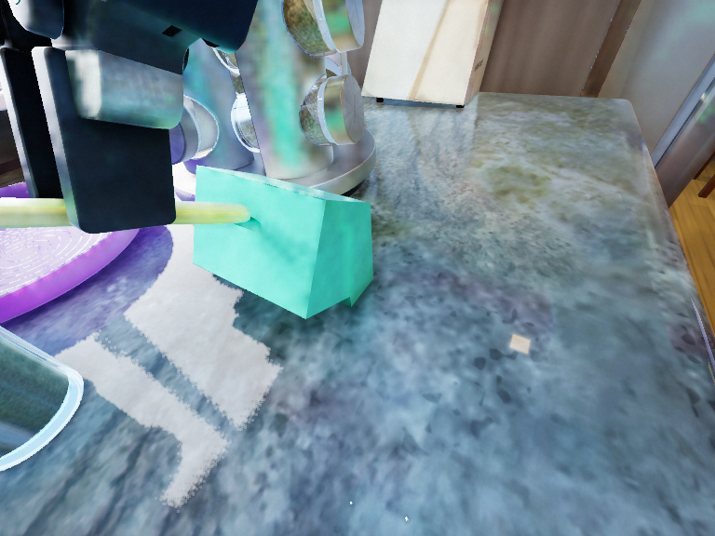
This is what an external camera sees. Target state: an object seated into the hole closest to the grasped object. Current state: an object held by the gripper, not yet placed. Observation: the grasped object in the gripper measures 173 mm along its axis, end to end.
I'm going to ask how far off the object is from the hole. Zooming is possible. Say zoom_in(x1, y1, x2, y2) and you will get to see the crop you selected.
zoom_in(0, 0, 420, 420)
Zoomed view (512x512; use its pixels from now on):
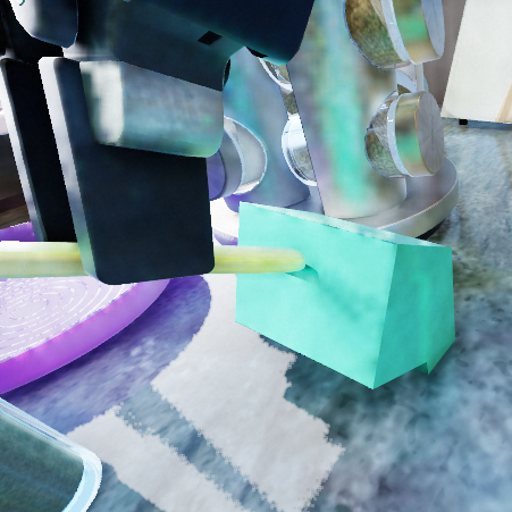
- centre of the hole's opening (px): [296, 268]
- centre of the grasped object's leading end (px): [296, 256]
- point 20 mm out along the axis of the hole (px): [245, 270]
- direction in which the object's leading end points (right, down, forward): [0.42, -0.19, 0.89]
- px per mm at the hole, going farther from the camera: 1.9
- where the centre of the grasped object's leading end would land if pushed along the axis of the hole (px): [303, 256]
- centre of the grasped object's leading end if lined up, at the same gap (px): [289, 269]

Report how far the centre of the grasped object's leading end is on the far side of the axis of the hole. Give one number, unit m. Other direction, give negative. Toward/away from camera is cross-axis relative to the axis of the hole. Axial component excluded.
-0.0040

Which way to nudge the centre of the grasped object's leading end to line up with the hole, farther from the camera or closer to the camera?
farther

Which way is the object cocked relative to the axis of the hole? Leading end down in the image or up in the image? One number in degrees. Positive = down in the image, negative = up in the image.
-1.2

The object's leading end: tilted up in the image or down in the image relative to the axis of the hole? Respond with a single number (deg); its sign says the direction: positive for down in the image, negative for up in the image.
-1.2

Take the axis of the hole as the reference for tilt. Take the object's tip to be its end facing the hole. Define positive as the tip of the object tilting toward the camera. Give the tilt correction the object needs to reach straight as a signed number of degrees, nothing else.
3.4

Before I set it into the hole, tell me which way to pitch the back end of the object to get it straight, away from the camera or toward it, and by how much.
Away from the camera by 3.4°
